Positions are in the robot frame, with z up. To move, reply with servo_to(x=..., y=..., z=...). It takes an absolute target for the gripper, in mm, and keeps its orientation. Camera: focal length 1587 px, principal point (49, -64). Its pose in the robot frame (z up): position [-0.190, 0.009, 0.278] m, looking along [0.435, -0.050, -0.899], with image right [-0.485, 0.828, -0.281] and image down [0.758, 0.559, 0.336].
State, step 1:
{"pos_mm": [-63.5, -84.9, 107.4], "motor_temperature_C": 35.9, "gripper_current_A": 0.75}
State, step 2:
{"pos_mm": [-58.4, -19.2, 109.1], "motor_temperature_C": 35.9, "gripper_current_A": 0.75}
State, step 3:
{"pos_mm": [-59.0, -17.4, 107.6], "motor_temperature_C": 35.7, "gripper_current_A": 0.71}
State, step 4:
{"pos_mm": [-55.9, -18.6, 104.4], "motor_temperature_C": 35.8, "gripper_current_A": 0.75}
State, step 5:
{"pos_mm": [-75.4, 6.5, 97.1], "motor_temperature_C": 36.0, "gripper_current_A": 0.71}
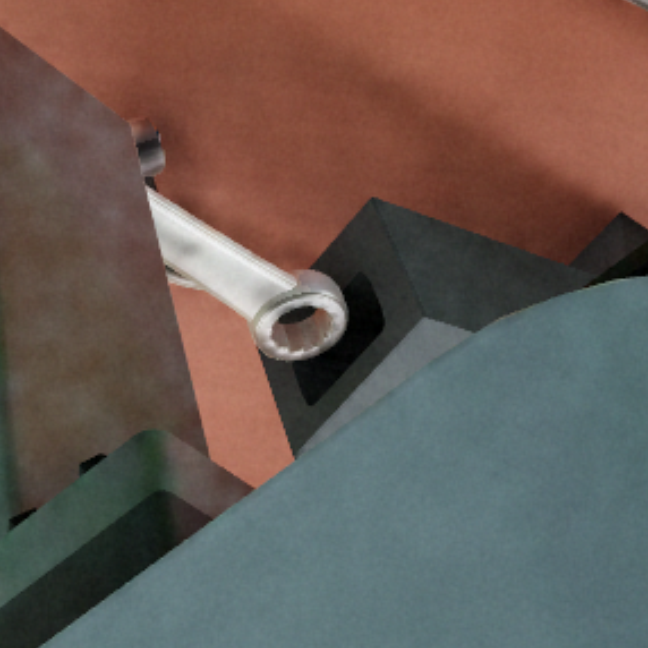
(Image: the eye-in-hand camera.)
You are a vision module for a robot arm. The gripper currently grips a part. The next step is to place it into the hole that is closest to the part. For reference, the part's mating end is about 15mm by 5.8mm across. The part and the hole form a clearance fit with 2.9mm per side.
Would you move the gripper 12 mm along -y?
servo_to(x=-75.4, y=-5.5, z=97.1)

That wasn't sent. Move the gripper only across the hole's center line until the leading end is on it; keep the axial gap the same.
servo_to(x=-75.3, y=6.6, z=97.3)
